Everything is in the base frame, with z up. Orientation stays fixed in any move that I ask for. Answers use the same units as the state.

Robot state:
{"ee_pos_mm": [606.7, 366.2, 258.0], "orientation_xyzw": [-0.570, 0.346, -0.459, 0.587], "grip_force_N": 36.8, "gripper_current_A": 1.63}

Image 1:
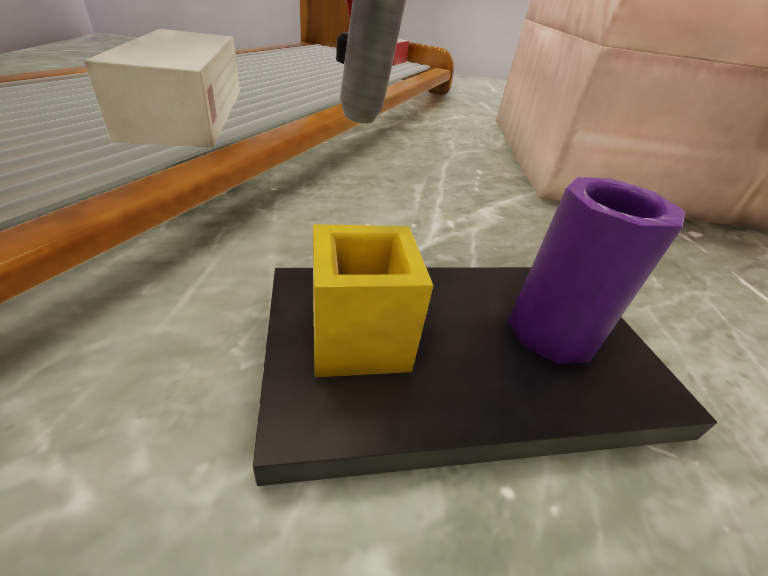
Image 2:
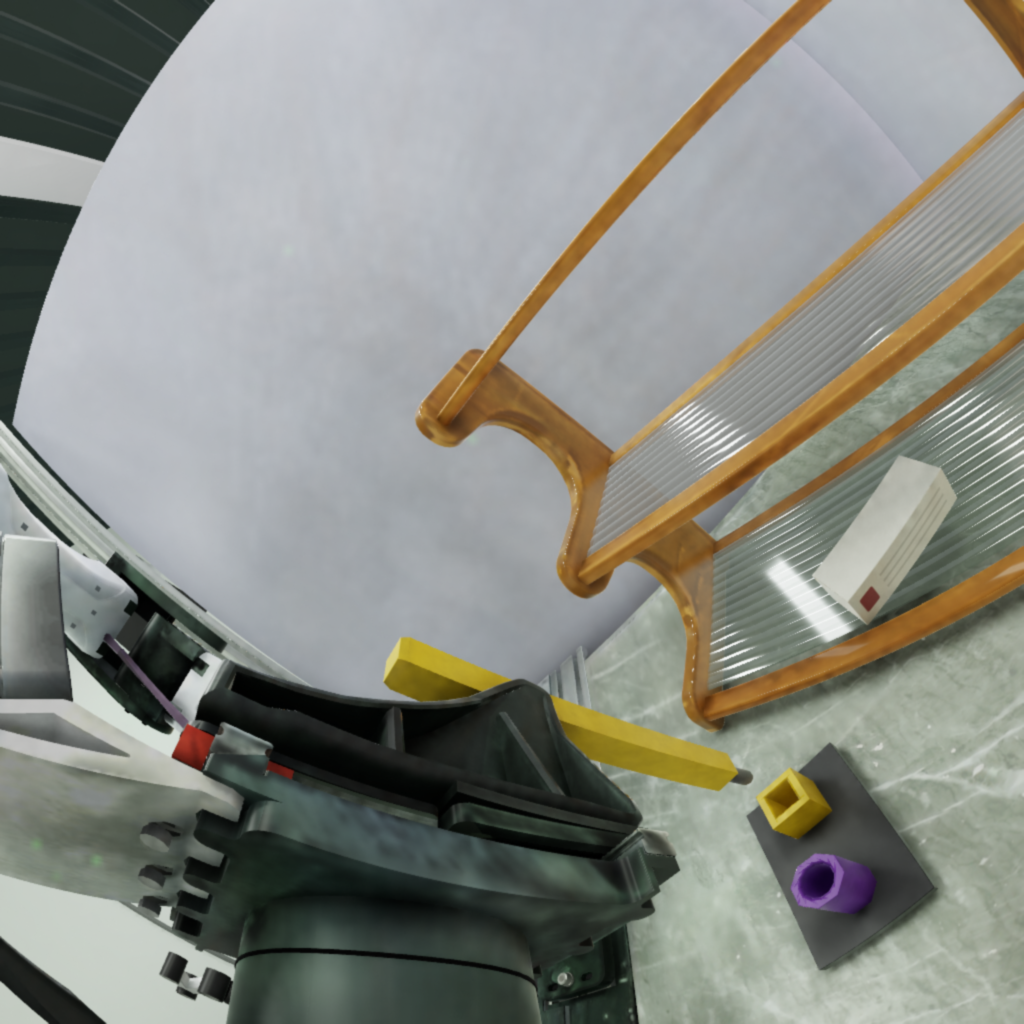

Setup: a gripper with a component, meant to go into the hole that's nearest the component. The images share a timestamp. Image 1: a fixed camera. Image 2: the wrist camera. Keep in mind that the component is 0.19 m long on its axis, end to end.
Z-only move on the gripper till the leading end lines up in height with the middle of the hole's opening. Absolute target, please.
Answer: [606.7, 366.2, 227.6]
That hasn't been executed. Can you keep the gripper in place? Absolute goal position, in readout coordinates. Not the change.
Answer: [606.7, 366.2, 258.0]
